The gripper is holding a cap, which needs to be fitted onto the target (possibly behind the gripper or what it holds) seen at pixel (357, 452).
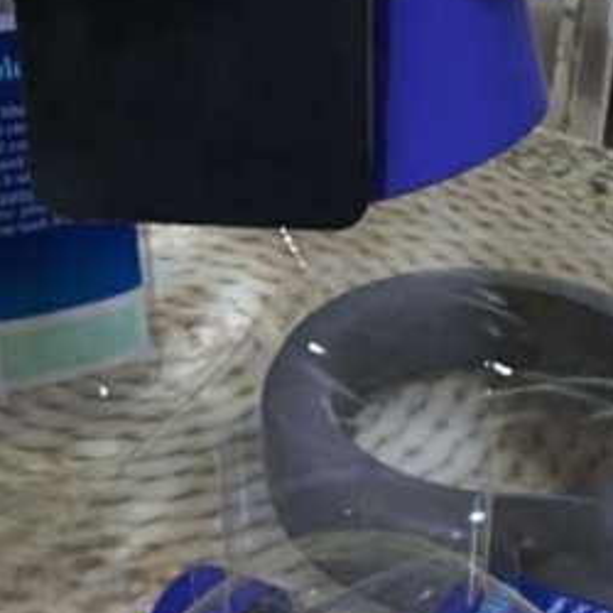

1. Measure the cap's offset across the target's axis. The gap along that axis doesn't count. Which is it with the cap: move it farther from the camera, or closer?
Move it farther from the camera, 1.5 mm.
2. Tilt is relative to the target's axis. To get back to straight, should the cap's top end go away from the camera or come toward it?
Toward
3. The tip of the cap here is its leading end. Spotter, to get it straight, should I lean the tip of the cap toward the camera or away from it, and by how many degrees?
Away from the camera, 8°
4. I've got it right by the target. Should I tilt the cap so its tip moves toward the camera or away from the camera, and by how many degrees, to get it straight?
Tip away from the camera, 8°
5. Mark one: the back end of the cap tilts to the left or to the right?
left
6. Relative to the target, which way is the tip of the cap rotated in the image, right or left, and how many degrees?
Right, 15 degrees
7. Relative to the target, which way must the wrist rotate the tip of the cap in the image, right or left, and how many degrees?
Left, 15 degrees
